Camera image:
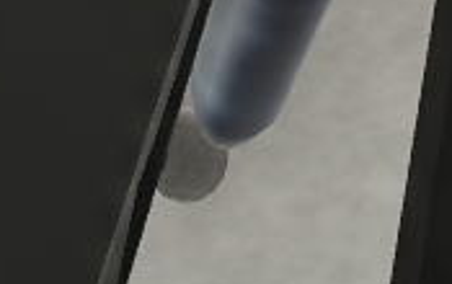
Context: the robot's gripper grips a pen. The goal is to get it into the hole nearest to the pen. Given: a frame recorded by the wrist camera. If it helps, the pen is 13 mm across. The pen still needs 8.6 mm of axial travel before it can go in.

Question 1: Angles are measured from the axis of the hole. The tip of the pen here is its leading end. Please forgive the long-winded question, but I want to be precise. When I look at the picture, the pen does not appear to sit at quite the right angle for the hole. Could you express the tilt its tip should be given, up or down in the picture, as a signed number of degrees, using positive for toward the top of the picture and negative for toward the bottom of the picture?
+17°
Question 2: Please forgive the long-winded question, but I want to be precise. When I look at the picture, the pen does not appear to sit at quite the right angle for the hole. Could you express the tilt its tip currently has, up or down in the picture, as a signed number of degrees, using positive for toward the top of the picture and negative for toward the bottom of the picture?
-17°
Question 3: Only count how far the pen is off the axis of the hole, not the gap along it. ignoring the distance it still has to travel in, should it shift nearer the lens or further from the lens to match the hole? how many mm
nearer the lens, 1.8 mm
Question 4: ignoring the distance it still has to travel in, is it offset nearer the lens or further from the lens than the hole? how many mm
further from the lens, 1.8 mm
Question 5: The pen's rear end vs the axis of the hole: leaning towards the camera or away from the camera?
towards
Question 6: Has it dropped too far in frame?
No
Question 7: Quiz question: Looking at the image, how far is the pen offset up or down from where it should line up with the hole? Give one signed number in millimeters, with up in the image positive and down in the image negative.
+4.3 mm
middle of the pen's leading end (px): (223, 128)
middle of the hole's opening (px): (186, 154)
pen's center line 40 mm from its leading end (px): (259, 27)
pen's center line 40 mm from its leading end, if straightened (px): (364, 137)
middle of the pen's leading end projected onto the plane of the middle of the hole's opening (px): (199, 126)
